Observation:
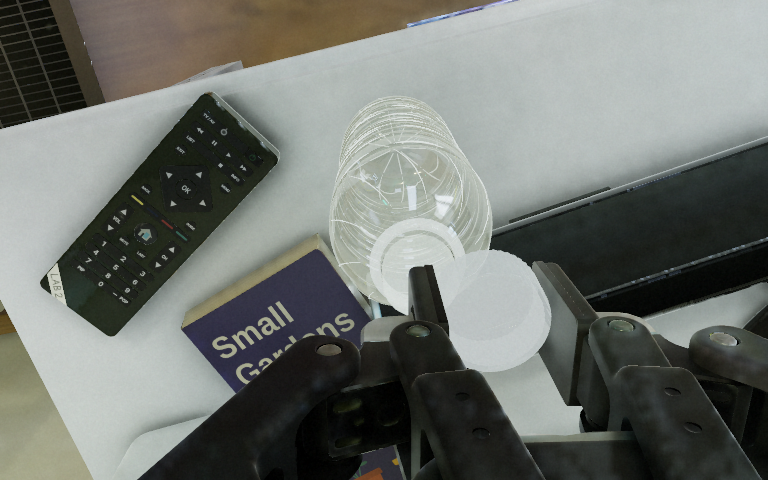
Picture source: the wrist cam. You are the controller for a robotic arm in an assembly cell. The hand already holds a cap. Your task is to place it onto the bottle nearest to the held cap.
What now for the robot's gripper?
Move the cap 16.3 mm left and 3.3 mm farther from the camera. Then guide it straight on.
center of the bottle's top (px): (421, 283)
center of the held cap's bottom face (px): (484, 299)
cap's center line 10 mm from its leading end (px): (491, 318)
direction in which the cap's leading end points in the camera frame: [-0.02, -0.38, 0.92]
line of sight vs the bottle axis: 26°
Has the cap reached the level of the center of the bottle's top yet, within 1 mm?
no
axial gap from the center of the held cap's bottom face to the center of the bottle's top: 26.5 mm
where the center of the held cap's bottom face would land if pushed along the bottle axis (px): (469, 259)
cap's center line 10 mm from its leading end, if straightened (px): (491, 317)
